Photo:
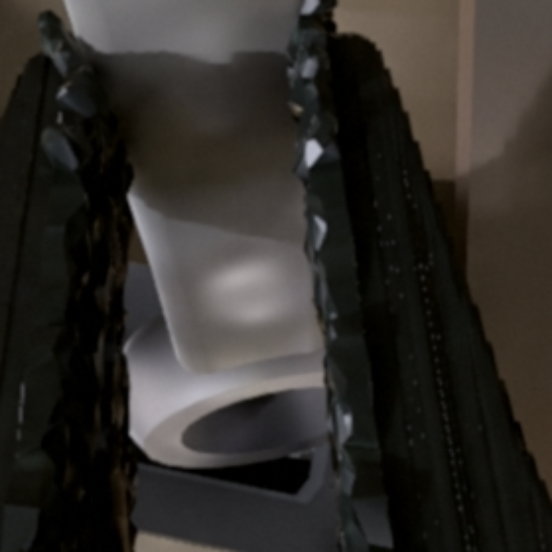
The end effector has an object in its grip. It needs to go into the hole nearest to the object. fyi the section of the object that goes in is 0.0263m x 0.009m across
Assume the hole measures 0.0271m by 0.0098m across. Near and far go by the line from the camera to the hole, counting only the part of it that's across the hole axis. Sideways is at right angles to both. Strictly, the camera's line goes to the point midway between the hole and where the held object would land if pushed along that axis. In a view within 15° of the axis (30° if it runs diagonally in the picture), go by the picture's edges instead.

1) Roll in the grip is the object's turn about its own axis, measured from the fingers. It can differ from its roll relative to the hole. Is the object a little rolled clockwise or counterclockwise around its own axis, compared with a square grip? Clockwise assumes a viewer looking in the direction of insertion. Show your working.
Across its leading end, its midline runs from [210, 429] to [325, 403]
Square in the fingers, that would run from [208, 418] to [327, 414]
So it's rolled about 11° counterclockwise
Answer: Counterclockwise

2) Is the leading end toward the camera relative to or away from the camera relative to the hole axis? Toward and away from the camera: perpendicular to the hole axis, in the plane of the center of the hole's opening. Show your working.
Leading end at [267, 416], hole at [183, 422]
Gap along the axis ≈ 1.8 mm
Pushed straight in, it lands at [269, 421]
Its miss has a component of 37.8 px toward the camera
Scale that way ≈ 9.85 px/mm
Offset = 37.8 / 9.85 = 3.8 mm
Answer: Toward

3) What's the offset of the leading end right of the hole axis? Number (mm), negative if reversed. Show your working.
Leading end at [267, 416], hole at [183, 422]
Gap along the axis ≈ 1.8 mm
Pushed straight in, it lands at [269, 421]
Its miss has a component of 78.3 px right
Scale that way ≈ 9.84 px/mm
Offset = 78.3 / 9.84 = 8.0 mm
Answer: 8.0

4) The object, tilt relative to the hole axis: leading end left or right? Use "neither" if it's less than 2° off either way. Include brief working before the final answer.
Leading end at [267, 416]
50 mm back along its center line: [231, 224]
If it were straight, that would be at [194, 238]
The difference has a component of 38.7 px right
At about 12.86 px/mm, that's 38.7 / 12.86 = 3.0 mm
Its rear end leans asin(3.0 / 50) = 3° that way, so its leading end points left
Answer: Left

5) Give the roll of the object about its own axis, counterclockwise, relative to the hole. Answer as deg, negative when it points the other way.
24

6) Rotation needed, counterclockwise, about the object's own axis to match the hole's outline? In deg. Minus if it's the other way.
-24

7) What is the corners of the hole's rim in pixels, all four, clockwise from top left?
[69, 352], [323, 400], [305, 498], [46, 444]

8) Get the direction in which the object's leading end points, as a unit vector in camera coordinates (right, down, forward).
[0.15, 0.55, 0.82]

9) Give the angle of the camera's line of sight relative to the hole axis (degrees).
17°

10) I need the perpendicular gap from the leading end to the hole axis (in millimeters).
8.8 mm
